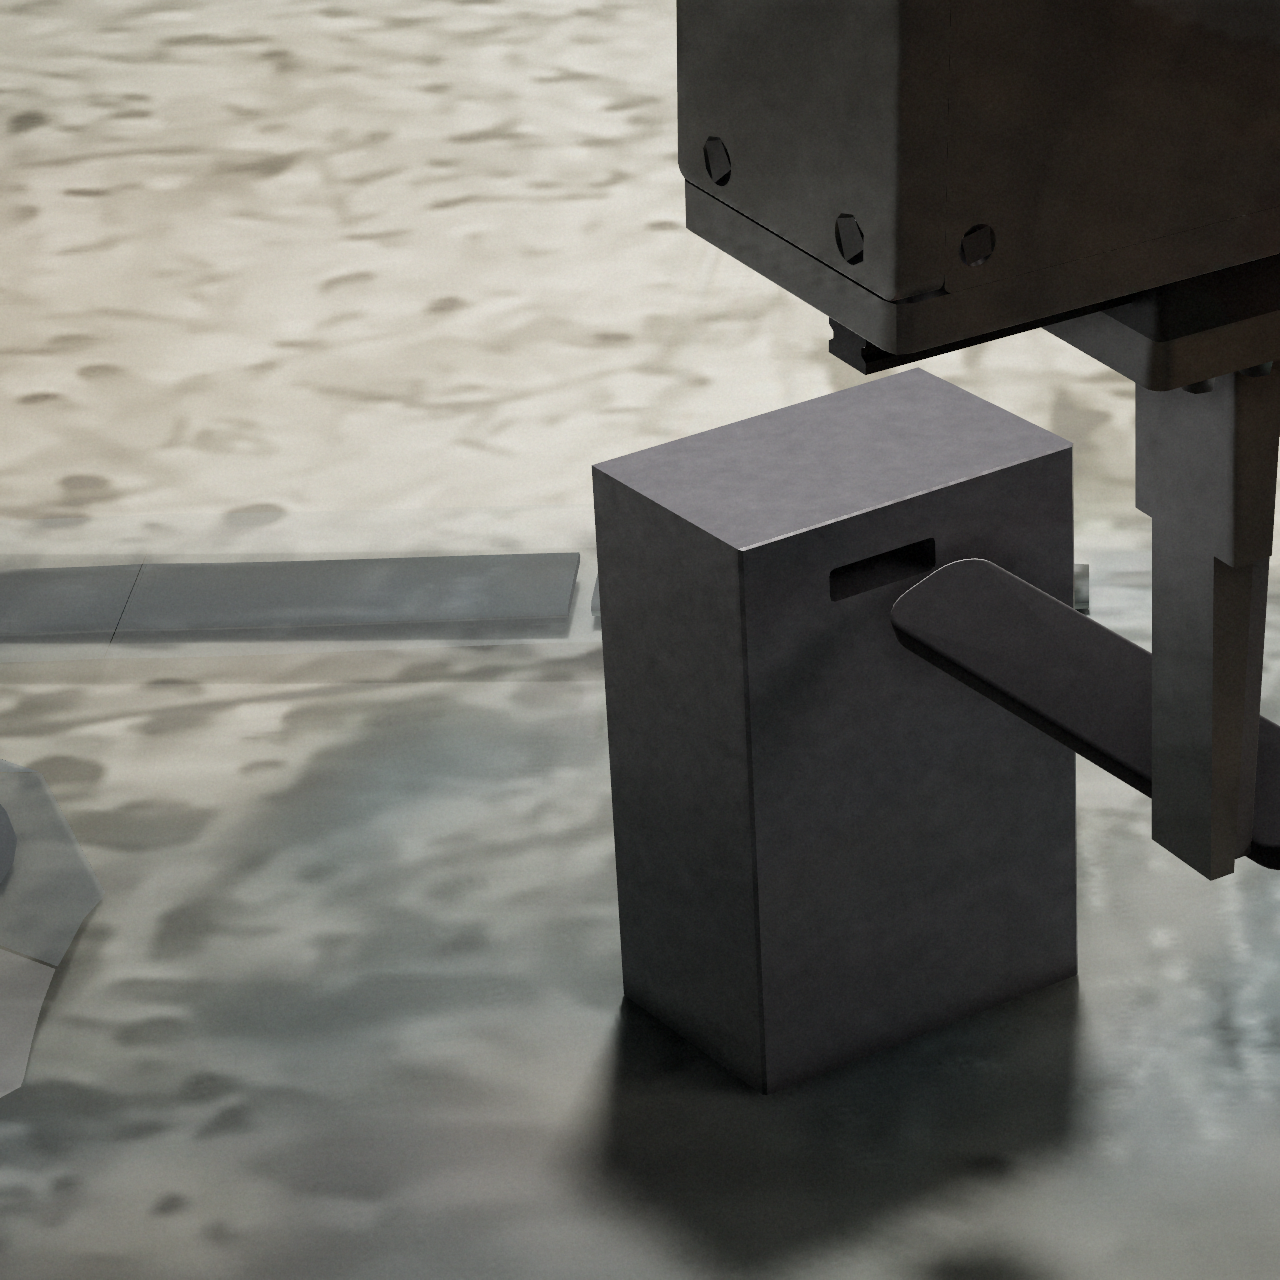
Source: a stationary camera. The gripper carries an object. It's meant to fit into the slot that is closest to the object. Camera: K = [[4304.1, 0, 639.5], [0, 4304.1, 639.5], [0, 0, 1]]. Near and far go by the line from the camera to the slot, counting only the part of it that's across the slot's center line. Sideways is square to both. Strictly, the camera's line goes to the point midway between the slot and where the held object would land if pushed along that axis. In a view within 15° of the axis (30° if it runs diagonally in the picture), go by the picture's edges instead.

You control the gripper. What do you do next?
Roll the object 19° clockwise, as seen from its rear end. Then guide it straight in.
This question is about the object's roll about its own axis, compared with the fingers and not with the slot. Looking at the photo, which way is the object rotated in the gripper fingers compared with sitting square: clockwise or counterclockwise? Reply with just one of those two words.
counterclockwise
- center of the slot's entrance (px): [882, 569]
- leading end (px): [924, 590]
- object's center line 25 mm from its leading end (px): [1031, 654]
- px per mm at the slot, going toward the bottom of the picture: 7.2
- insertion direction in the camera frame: [-0.54, -0.34, 0.77]
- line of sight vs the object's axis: 41°
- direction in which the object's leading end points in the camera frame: [-0.52, -0.35, 0.78]
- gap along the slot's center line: 9.7 mm
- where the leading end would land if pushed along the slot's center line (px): [882, 567]
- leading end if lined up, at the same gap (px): [924, 592]
